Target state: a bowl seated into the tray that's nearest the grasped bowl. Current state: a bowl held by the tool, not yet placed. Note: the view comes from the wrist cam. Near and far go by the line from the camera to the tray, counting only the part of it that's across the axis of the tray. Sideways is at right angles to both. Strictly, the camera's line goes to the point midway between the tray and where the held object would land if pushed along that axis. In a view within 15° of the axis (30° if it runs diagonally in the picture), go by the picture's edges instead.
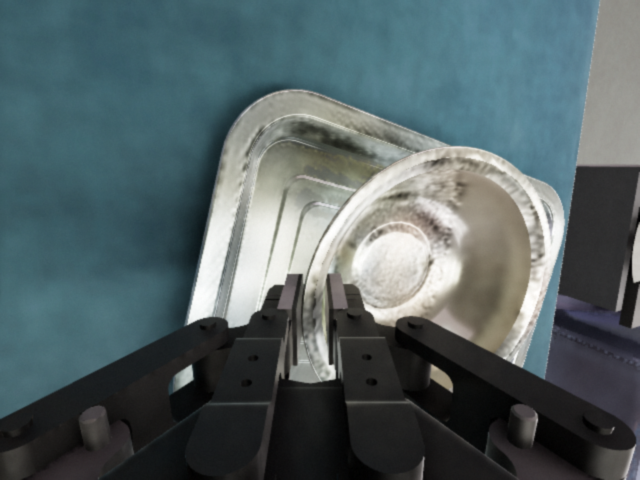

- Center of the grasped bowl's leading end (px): (392, 266)
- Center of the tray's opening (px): (411, 296)
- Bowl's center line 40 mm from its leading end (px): (437, 293)
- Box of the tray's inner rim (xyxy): [189, 99, 562, 426]
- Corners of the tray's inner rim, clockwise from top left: (262, 99), (562, 207), (498, 412), (189, 426)
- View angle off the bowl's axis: 36.0°
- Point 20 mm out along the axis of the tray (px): (433, 308)
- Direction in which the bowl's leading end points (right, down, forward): [-0.33, -0.25, 0.91]
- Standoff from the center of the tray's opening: 4.9 mm
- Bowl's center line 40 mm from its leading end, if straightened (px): (442, 288)
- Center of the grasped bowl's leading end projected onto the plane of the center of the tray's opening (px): (387, 263)
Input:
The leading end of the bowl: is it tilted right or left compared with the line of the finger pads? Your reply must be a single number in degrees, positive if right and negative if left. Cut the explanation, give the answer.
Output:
-19.1
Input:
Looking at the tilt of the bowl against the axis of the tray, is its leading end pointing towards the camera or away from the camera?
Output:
Away
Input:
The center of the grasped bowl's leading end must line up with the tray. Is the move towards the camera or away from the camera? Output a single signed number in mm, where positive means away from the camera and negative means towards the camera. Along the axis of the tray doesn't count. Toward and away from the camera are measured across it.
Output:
26.5
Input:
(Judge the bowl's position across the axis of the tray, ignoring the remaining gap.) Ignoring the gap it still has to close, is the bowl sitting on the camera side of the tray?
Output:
Yes
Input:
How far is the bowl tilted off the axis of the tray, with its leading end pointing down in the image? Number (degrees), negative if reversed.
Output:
-4.8
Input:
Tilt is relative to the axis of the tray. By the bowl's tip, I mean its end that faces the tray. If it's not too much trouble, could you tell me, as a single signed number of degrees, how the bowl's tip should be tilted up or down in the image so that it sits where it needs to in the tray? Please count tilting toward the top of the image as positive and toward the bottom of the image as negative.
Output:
-4.8°
